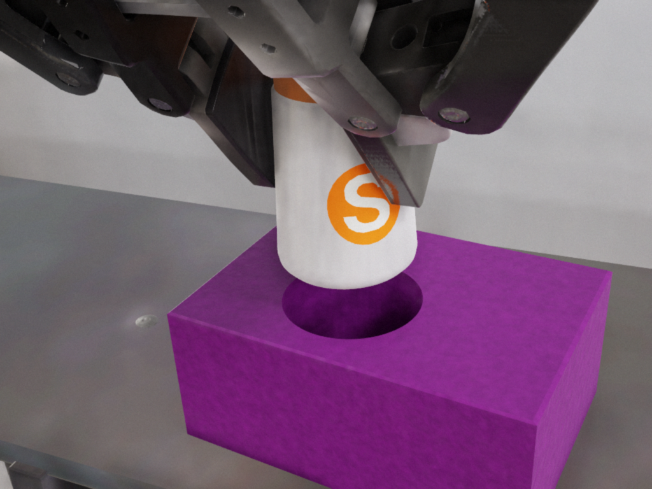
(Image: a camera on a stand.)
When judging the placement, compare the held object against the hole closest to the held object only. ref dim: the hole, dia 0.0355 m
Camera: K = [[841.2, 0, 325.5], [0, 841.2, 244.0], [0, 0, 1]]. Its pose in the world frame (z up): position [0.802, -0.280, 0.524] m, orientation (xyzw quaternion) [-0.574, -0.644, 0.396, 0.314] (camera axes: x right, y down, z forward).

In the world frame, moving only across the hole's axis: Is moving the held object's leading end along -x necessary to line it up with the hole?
No
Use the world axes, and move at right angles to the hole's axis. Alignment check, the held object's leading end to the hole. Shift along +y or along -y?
+y
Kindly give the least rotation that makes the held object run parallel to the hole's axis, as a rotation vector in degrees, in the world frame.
[0, -1, 0]
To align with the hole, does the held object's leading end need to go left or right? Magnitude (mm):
0.6 mm right
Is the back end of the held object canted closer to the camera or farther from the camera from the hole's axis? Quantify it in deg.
1° closer
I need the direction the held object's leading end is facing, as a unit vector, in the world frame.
[-0.01, 0.01, -1.00]
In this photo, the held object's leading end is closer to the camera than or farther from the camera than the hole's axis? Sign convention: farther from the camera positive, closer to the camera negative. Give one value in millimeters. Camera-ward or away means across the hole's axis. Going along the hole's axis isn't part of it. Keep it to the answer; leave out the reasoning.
4.6
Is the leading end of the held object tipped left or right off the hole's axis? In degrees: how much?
0°
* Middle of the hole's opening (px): [352, 297]
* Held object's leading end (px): [347, 256]
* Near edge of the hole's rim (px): [353, 339]
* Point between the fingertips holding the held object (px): [346, 160]
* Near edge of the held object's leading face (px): [349, 293]
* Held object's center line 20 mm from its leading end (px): [344, 185]
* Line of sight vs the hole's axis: 57°
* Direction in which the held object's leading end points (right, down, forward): [0.06, 0.87, 0.50]
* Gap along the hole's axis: 9.3 mm
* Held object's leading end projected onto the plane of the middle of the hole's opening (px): [349, 288]
